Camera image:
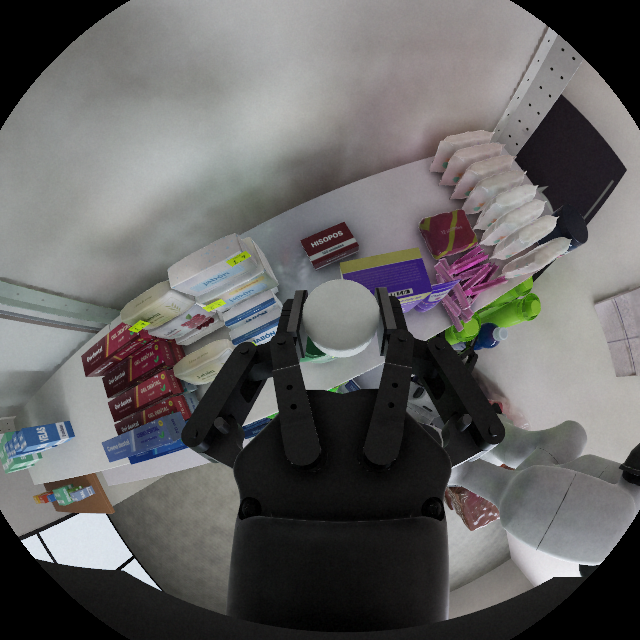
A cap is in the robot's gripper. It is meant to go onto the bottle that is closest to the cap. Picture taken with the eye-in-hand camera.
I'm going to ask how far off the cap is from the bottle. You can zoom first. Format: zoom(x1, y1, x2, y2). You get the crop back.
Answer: zoom(240, 240, 420, 420)
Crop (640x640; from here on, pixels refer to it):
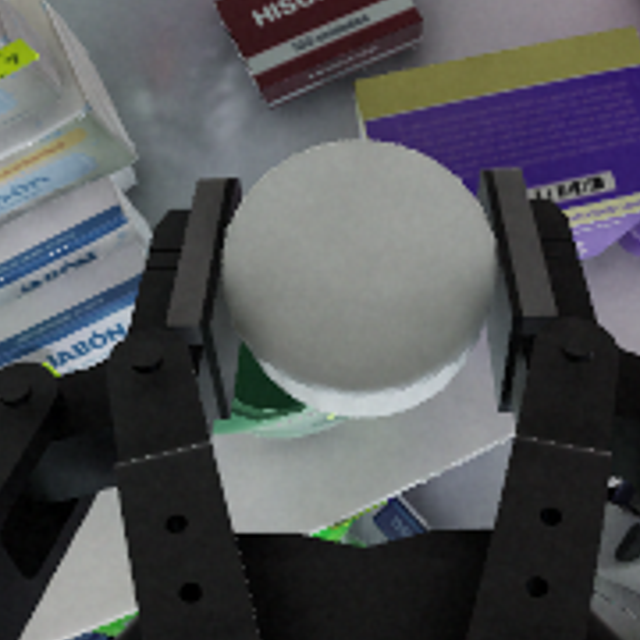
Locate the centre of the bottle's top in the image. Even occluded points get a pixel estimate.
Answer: [260, 335]
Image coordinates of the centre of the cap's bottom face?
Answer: [362, 306]
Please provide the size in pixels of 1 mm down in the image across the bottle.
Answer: 4.6
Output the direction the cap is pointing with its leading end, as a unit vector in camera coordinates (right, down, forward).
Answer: [0.09, 0.21, 0.97]
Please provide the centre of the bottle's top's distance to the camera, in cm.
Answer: 19.7 cm
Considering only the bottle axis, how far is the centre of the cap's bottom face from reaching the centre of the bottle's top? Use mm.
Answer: Can't tell exactly when looking along the axis: roughly 10 to 31 mm. A look from the side would settle it.
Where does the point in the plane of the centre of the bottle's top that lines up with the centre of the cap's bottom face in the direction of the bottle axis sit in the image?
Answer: [363, 319]
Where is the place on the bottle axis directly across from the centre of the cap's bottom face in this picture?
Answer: [242, 324]
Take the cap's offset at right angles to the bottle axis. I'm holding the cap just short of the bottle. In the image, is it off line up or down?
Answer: up
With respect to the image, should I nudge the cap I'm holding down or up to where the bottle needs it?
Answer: down
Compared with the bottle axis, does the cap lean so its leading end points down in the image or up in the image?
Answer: Down
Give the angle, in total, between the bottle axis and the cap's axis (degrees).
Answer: 5 degrees
